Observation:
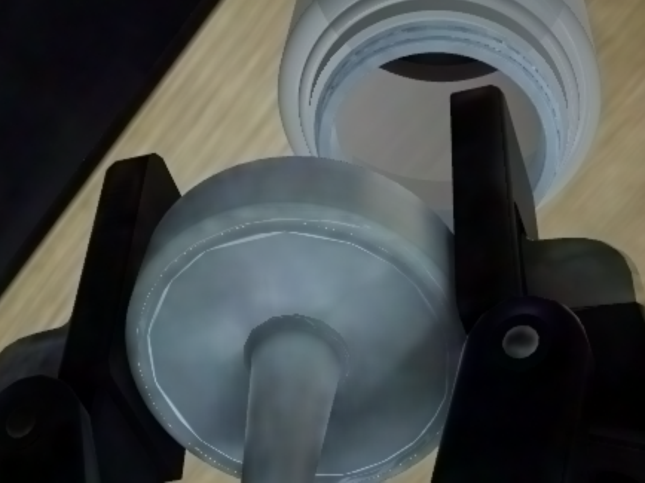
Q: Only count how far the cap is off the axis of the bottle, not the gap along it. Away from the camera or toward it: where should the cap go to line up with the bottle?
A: Toward it
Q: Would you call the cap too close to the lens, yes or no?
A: No
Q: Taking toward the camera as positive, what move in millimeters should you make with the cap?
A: 2 mm
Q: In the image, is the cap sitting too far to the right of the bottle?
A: No
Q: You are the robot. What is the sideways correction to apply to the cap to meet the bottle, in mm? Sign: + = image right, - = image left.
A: +15 mm
